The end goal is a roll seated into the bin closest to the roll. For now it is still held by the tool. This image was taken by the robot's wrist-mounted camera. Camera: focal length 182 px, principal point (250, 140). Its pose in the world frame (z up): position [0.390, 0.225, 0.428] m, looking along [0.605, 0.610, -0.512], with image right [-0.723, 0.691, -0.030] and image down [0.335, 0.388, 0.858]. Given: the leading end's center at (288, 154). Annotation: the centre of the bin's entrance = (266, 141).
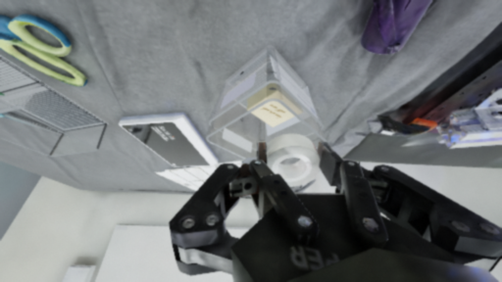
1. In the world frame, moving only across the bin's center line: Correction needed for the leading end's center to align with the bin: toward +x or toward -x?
+x
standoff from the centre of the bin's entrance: 18.9 mm
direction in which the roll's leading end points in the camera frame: [0.01, -0.60, 0.80]

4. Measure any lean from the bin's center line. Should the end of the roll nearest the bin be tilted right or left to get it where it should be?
right

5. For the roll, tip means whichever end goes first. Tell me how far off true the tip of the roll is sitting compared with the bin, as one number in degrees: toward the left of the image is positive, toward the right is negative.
4°

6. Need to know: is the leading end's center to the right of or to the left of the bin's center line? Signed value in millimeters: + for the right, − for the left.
22.6

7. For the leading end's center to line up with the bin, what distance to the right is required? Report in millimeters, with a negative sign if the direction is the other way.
-22.6

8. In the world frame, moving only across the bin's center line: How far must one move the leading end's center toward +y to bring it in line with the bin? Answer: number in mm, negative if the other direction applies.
-10.3
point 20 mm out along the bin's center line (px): (266, 158)
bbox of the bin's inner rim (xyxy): [205, 98, 327, 165]
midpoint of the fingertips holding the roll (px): (290, 151)
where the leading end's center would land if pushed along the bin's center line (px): (287, 139)

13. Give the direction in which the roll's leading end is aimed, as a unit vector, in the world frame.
[0.27, 0.26, -0.93]
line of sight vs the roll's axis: 42°
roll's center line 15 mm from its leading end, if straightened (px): (289, 168)

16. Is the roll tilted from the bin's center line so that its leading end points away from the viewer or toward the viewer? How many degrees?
away, 22°

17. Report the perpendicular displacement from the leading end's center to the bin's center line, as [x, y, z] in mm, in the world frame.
[20.4, -10.3, 0.0]
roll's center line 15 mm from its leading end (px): (291, 165)
